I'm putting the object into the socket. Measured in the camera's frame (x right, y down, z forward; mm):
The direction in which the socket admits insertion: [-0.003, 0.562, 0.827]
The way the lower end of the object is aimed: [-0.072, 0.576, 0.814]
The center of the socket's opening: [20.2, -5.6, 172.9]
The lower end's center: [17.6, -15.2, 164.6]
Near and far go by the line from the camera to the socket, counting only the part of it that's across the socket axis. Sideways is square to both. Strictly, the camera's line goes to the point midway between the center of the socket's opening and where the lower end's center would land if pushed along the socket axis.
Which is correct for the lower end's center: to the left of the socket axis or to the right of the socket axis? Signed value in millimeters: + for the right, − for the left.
-3.1
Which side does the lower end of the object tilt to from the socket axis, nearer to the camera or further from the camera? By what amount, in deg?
nearer, 2°
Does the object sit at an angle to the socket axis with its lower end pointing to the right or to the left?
left
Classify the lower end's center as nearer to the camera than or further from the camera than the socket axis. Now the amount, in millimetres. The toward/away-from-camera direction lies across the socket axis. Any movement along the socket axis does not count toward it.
further, 2.7 mm
